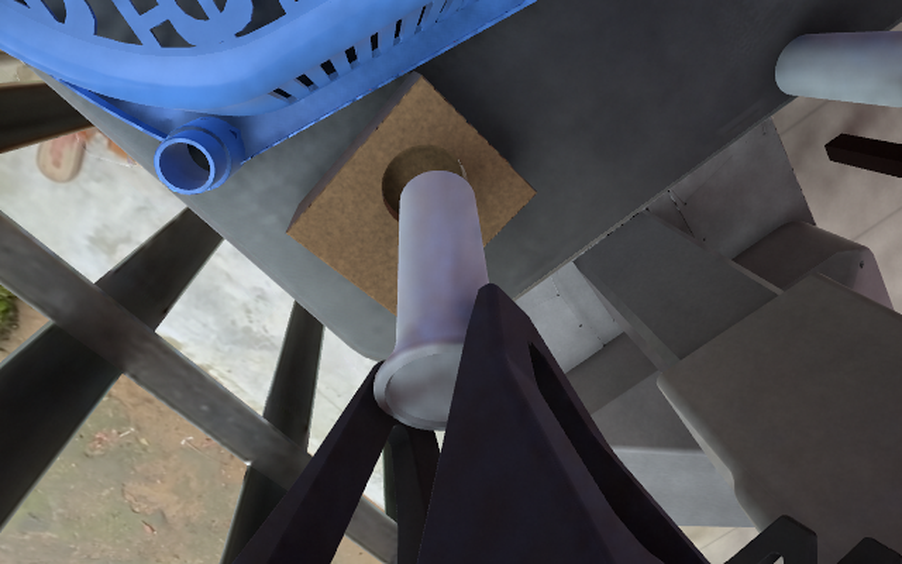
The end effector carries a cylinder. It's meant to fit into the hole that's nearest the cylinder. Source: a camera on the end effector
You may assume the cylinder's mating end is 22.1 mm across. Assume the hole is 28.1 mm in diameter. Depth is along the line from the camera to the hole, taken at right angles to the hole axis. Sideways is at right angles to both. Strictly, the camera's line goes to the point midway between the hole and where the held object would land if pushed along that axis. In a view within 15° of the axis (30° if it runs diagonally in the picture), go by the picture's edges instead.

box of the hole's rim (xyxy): [381, 144, 468, 230]
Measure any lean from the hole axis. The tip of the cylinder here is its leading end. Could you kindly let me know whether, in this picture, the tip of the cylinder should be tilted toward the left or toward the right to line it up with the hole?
The tip should be tilted toward the left.
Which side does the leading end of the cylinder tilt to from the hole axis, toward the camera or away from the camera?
toward
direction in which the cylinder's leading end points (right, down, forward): [-0.06, -0.70, 0.71]
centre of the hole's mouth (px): (425, 189)
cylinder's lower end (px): (437, 201)
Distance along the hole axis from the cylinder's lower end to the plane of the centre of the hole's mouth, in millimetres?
Hard to tell when looking along the axis: probably 11 to 29 mm. A side view would help.
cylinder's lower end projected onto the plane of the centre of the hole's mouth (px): (431, 187)
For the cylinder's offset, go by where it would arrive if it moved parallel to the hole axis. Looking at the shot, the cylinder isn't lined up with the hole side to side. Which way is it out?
Right
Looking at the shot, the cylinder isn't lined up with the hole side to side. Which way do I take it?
Left
